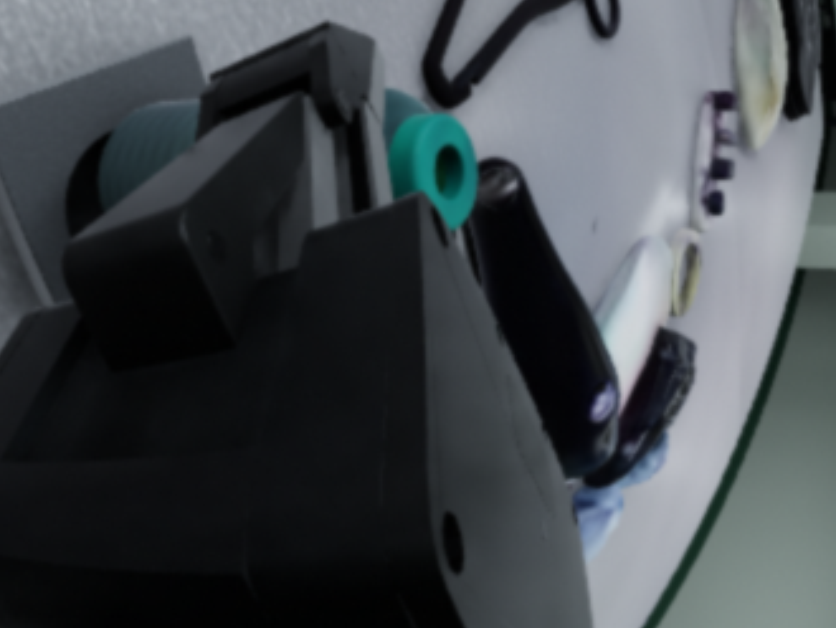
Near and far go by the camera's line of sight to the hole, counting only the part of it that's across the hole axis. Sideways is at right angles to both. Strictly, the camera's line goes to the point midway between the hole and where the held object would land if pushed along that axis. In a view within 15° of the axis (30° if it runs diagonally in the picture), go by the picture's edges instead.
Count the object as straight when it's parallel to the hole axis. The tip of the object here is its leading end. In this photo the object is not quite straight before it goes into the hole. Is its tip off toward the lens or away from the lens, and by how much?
Toward the lens, 6°
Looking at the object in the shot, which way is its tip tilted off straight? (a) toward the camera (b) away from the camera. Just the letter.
a
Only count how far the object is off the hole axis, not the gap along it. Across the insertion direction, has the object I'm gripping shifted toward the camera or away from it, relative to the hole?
It has shifted away from the camera.
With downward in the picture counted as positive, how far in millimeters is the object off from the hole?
-10.1 mm
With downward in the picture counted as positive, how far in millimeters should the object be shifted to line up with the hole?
+10.1 mm
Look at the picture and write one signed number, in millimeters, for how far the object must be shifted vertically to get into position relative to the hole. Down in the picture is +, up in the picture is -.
+10.1 mm
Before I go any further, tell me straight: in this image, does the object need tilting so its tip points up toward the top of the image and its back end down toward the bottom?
Yes
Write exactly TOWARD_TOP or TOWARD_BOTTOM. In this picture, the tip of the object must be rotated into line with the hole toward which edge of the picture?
TOWARD_TOP
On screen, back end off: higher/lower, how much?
Higher, 8°
